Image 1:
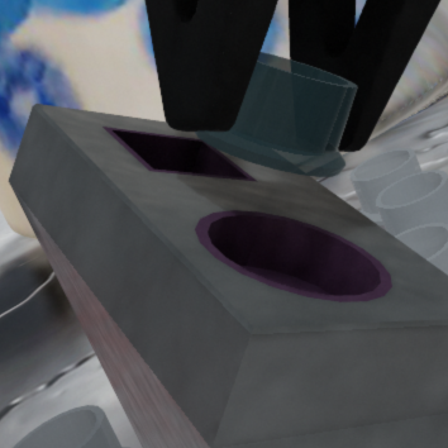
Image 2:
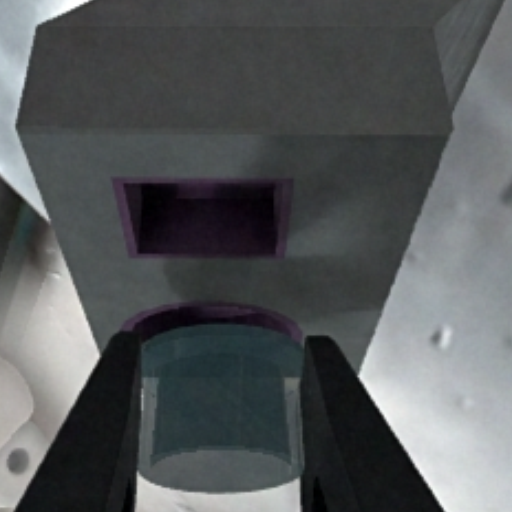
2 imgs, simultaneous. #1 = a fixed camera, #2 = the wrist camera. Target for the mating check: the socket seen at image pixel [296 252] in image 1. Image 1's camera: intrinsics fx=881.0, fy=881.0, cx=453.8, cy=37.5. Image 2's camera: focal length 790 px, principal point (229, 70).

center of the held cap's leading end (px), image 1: (268, 150)
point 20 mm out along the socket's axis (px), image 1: (344, 113)
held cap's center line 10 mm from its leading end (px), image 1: (289, 86)
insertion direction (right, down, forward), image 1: [-0.33, 0.94, 0.06]
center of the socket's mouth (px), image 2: (211, 337)
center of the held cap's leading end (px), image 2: (221, 360)
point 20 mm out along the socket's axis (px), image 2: (208, 485)
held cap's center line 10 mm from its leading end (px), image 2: (221, 444)
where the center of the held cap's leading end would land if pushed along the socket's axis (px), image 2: (221, 294)
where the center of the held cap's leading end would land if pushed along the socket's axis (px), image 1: (250, 205)
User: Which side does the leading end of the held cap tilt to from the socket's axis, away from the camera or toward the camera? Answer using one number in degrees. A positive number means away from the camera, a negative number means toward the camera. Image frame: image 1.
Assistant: -2.7
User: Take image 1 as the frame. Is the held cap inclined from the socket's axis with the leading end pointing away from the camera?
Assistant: no
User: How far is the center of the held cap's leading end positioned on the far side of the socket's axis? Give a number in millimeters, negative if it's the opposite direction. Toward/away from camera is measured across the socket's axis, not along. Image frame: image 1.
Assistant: 13.5
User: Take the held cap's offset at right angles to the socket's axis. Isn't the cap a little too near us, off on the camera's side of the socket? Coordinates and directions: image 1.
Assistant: No
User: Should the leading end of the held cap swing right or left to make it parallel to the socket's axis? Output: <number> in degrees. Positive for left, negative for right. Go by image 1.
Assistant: 1.2
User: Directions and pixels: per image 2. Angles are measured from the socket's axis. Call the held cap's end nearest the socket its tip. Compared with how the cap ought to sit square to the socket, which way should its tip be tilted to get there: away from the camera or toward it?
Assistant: Toward it
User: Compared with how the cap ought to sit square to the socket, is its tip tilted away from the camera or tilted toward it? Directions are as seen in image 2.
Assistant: Away from the camera
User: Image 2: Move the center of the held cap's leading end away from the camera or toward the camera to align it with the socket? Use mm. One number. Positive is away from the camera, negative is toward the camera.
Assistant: 15.7
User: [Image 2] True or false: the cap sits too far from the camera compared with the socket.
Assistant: False
